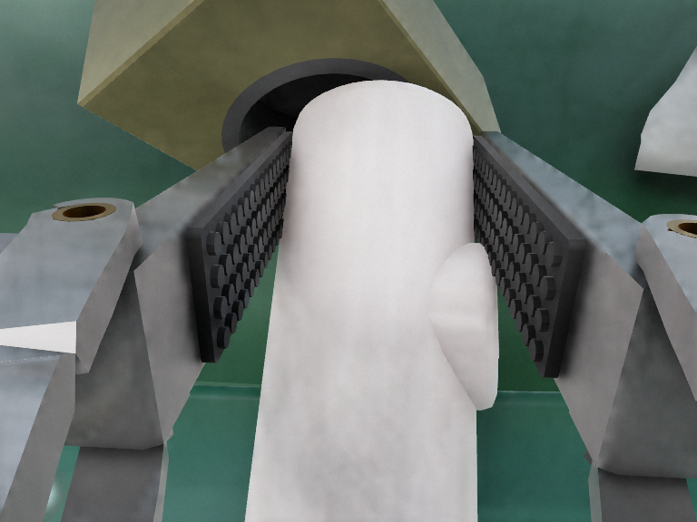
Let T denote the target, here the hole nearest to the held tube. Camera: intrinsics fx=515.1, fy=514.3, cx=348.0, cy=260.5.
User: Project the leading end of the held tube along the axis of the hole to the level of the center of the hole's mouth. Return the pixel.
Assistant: (380, 119)
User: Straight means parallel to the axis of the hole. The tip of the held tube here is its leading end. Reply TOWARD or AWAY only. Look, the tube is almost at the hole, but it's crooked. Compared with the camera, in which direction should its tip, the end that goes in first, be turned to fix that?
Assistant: AWAY
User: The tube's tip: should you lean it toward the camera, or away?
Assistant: away
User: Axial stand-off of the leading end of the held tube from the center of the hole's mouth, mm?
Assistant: 4.4 mm
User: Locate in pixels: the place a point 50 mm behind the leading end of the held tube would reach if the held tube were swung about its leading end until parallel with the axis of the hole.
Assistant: (415, 313)
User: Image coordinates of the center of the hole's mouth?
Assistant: (327, 141)
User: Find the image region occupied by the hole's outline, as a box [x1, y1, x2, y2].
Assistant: [238, 74, 413, 192]
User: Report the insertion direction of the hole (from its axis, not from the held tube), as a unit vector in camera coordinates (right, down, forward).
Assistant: [-0.11, -0.88, 0.46]
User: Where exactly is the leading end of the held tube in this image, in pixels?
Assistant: (382, 132)
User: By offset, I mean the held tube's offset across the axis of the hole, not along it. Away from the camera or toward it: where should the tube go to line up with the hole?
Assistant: Away from it
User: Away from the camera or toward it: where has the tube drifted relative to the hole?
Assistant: Toward it
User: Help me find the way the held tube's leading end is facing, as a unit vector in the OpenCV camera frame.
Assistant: [0.07, -0.94, 0.33]
